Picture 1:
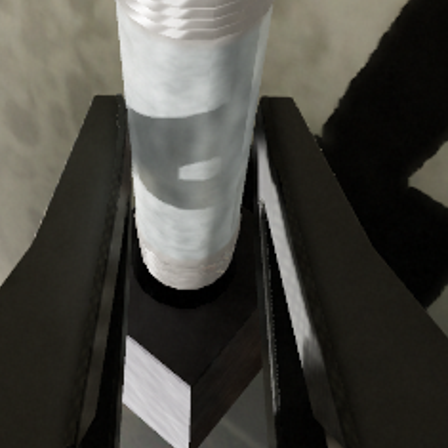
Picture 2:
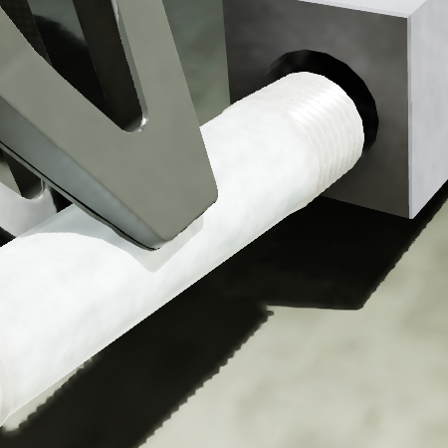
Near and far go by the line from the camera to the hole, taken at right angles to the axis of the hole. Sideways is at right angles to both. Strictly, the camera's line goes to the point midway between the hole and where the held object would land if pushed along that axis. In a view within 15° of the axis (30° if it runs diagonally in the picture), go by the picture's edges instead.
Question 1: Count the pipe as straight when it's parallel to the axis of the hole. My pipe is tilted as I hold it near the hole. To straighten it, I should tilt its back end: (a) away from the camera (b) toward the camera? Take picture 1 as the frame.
a
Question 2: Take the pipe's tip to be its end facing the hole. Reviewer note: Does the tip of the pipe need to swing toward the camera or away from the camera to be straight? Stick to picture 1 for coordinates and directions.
The tip needs to swing 6° toward the camera.
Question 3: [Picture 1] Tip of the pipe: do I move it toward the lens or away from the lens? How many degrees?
Toward the lens, 6°
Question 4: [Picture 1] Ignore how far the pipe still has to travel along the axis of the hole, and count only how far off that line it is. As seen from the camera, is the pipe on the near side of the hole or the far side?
far
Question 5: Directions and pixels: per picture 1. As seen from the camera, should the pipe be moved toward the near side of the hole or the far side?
near
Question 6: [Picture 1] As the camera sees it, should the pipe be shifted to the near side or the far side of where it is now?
the near side
